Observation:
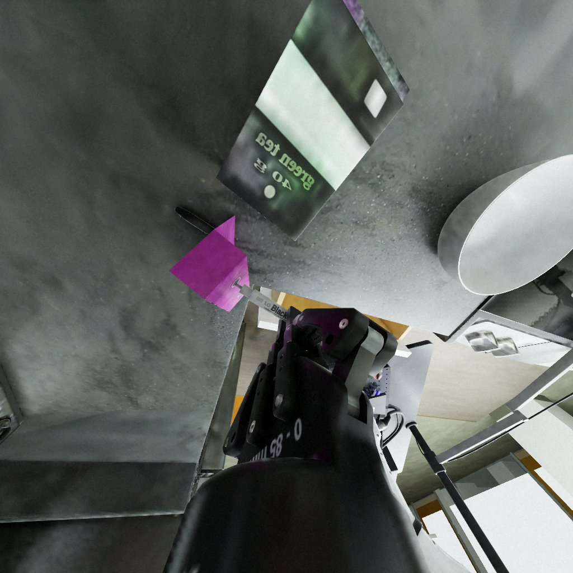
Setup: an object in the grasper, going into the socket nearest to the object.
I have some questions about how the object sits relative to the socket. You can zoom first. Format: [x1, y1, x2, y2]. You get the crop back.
[190, 230, 290, 330]
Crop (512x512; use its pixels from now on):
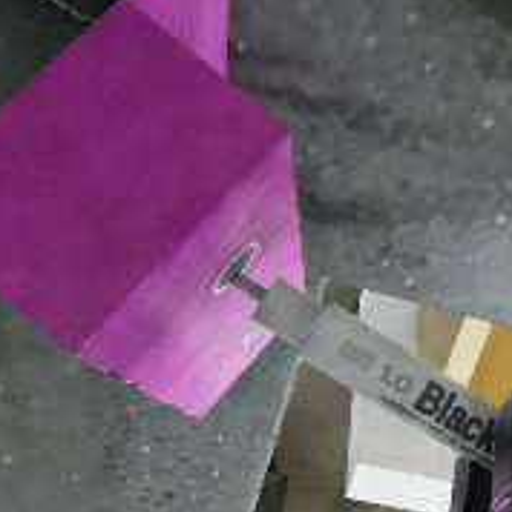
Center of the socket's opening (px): [236, 267]
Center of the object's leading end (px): [231, 275]
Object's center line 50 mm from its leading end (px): [456, 418]
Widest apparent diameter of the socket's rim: 58 px
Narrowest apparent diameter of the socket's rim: 13 px
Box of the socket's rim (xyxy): [215, 245, 256, 289]
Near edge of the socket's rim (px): [231, 263]
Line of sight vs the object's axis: 87 deg
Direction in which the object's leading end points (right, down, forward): [-0.82, -0.55, -0.19]
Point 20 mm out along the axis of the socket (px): [317, 333]
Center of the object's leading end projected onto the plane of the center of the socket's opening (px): [222, 268]
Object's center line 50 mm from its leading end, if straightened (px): [444, 446]

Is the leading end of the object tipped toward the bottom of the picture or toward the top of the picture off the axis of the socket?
Down

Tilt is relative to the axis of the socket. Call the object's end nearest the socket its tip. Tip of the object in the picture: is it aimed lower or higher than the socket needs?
lower

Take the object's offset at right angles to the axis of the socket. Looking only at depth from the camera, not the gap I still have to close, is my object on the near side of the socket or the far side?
It's on the near side.

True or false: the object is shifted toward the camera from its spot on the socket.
True

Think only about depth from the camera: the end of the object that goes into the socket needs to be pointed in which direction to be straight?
Away from the camera
